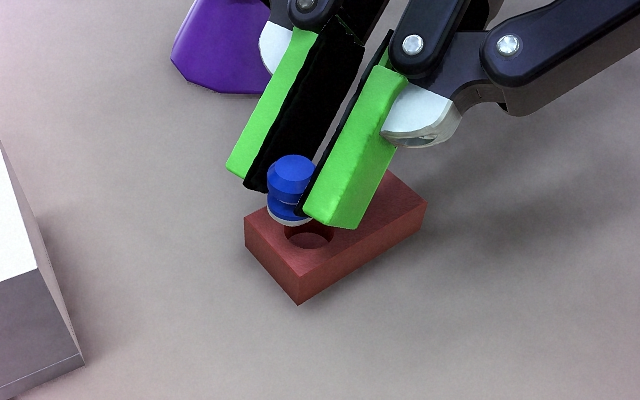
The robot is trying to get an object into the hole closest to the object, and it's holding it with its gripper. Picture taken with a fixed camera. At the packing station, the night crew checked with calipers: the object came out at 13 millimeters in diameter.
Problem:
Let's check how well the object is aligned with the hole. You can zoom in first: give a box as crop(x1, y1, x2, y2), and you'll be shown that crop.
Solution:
crop(220, 170, 370, 320)
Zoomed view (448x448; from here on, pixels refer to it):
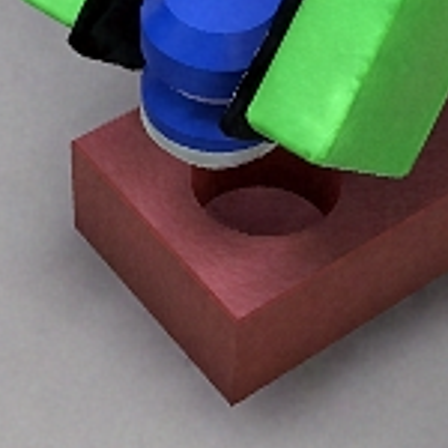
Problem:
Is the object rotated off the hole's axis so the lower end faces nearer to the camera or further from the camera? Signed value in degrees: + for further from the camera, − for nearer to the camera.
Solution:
0
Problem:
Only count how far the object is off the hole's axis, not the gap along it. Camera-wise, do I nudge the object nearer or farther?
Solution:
farther
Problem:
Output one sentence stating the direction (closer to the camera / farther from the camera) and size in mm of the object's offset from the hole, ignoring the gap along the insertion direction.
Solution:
The object is 4.0 mm closer to the camera.
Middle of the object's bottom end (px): (215, 128)
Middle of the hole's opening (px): (266, 177)
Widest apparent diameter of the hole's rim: 152 px
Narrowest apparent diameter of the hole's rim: 114 px
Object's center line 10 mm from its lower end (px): (219, 46)
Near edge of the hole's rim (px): (263, 236)
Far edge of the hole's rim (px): (269, 121)
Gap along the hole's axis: 10.7 mm
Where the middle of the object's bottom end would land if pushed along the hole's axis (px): (212, 207)
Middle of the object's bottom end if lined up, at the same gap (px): (272, 98)
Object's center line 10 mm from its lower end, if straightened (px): (219, 46)
